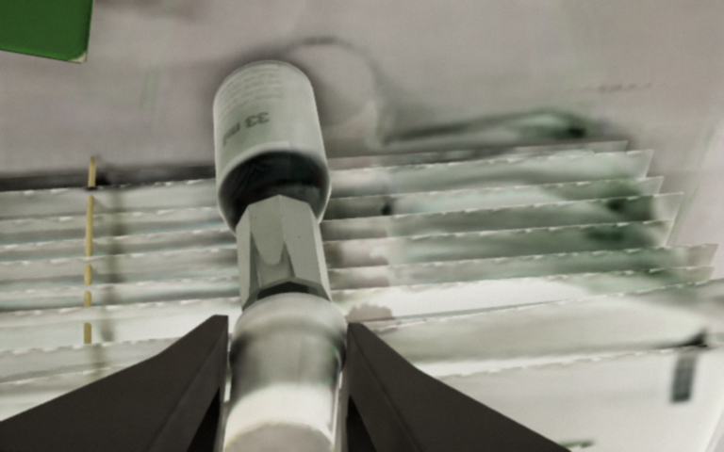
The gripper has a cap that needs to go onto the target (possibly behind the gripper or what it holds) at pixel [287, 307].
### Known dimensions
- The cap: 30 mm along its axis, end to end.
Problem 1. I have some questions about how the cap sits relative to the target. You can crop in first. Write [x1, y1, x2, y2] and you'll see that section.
[150, 162, 440, 452]
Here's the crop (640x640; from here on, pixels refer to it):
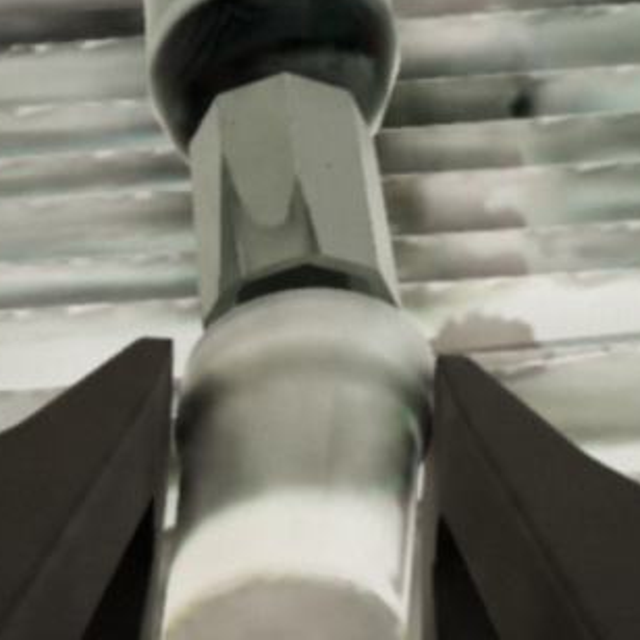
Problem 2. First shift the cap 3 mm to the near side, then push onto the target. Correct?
No. Swing the cap's back end 9 degrees right and 6 degrees to the far side, pivoting on its leading end. Then make that move, and guide it straight on.
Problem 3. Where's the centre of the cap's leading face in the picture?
x=309, y=373
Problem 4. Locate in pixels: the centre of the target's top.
x=303, y=321
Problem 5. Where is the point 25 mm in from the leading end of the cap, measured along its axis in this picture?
x=287, y=601
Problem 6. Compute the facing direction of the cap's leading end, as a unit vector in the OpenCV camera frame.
[0.00, -0.60, 0.80]
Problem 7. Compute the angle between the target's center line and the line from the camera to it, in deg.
48 degrees
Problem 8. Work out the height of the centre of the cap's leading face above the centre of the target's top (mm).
4 mm
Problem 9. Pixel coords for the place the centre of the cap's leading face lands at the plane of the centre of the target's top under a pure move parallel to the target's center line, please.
x=305, y=342
